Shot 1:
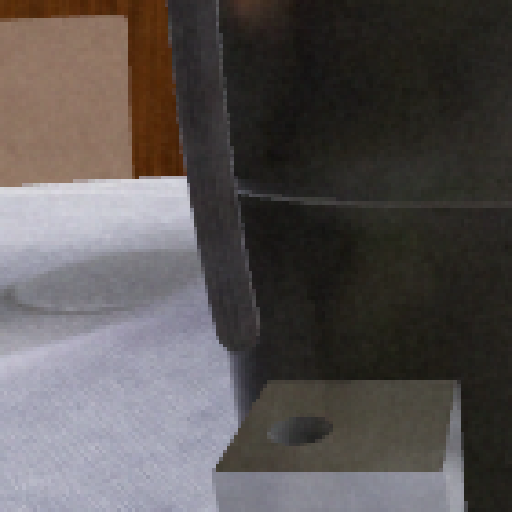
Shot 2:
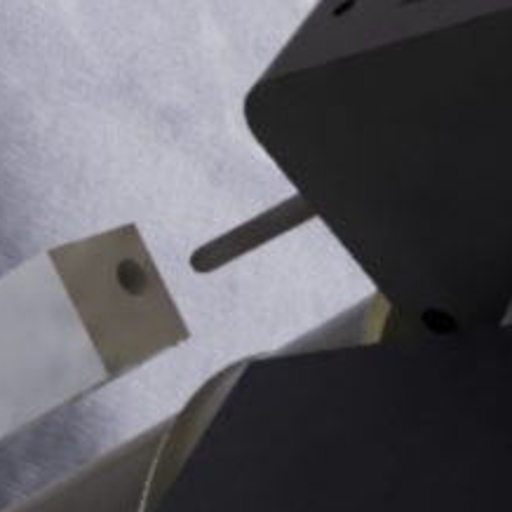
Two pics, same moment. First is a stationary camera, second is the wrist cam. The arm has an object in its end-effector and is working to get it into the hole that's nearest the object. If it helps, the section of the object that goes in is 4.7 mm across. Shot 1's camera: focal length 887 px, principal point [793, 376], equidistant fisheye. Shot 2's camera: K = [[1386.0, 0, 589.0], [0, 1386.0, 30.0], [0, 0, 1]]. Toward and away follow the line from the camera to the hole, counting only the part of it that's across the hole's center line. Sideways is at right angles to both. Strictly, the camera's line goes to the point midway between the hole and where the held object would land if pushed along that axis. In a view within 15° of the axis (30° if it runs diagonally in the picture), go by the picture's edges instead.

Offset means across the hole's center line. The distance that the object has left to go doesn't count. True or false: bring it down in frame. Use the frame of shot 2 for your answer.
False
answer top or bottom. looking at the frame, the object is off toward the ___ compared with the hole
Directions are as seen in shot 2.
bottom
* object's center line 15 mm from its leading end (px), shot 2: [272, 223]
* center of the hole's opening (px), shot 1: [300, 430]
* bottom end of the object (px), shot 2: [195, 264]
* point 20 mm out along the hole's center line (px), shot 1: [284, 218]
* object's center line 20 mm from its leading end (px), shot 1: [204, 135]
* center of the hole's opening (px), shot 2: [132, 277]
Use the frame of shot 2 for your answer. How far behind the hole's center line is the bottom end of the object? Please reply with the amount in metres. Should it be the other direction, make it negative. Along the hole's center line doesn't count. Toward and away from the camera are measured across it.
0.006
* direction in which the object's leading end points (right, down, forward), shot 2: [-0.87, 0.47, 0.18]
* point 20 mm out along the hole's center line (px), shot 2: [226, 222]
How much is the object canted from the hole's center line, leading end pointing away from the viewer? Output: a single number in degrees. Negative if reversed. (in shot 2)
-7
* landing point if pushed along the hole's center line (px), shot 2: [162, 283]
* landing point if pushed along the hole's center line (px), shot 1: [249, 418]
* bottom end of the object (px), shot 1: [241, 346]
